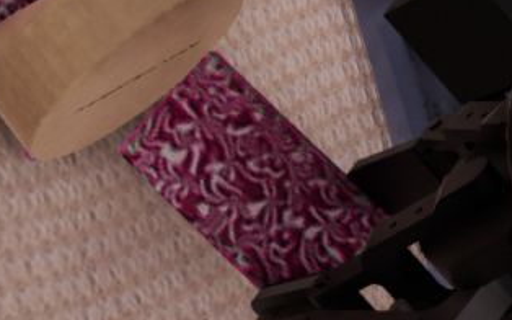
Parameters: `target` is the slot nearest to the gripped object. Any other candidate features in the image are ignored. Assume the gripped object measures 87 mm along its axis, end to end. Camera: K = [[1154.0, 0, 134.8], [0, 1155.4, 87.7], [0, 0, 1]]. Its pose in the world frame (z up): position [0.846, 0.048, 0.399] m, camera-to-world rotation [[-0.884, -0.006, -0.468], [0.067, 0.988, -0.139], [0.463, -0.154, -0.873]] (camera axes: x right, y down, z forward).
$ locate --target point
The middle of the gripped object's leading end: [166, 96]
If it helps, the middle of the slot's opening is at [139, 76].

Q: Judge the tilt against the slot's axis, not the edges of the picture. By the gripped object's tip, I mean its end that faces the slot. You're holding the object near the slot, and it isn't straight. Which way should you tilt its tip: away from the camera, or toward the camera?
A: away

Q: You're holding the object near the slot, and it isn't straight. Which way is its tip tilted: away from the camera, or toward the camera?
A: toward

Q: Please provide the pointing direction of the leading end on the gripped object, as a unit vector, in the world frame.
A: [0.64, -0.73, -0.23]

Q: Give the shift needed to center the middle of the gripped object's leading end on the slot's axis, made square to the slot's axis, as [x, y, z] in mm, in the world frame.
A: [-0.3, 1.7, -4.2]

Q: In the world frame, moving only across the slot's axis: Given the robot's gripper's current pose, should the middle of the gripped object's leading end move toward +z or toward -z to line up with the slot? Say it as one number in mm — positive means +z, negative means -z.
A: -4.2

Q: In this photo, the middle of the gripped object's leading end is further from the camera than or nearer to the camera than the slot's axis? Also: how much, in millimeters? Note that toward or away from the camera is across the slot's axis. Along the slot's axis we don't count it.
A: Unclear from this view: probably between 10.0 mm nearer and 0.0 mm. A closer look or another angle would help.

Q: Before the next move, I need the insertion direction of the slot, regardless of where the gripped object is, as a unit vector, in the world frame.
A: [0.42, -0.83, -0.37]

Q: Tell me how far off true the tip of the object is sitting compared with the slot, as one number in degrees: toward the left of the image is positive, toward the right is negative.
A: 7.9°
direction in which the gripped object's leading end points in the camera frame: [-0.72, -0.69, 0.00]
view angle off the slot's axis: 75.6 degrees
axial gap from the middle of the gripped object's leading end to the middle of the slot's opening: 12.3 mm
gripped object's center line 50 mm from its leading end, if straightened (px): [259, 214]
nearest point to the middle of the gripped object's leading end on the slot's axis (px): [161, 103]
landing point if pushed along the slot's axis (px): [144, 69]
